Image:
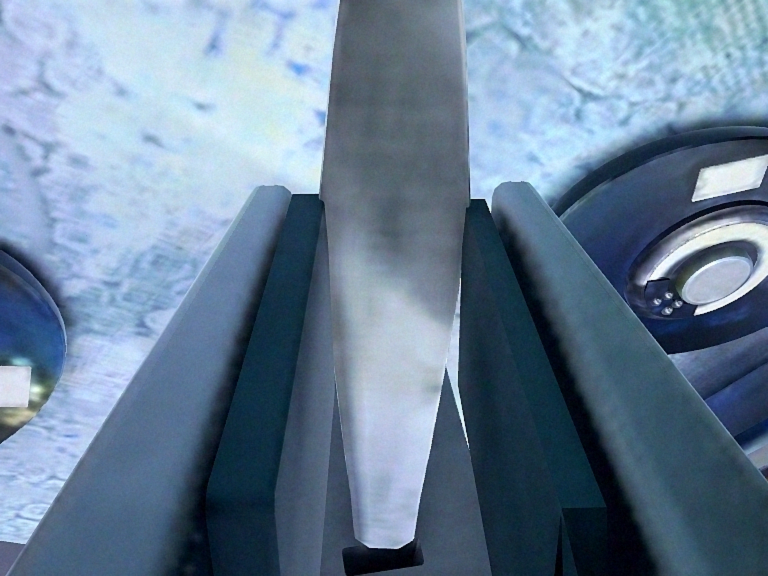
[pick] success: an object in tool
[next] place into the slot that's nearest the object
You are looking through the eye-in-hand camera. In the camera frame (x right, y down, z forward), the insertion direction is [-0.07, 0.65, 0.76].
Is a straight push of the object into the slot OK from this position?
No. Swing the object's back end 3° right, pivoting on its leading end. Twist it 12° counterclockwise, as seen from its back end. Shift the object 0.002 m farther from the camera. Then push it straight in.
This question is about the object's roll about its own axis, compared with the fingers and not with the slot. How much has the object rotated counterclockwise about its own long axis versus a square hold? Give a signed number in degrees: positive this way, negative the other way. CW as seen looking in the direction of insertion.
-2
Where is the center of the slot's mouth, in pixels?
(382, 556)
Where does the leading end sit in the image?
(384, 541)
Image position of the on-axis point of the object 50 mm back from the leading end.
(389, 358)
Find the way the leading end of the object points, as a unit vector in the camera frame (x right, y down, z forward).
[-0.01, 0.66, 0.75]
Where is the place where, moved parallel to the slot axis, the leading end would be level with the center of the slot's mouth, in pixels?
(380, 565)
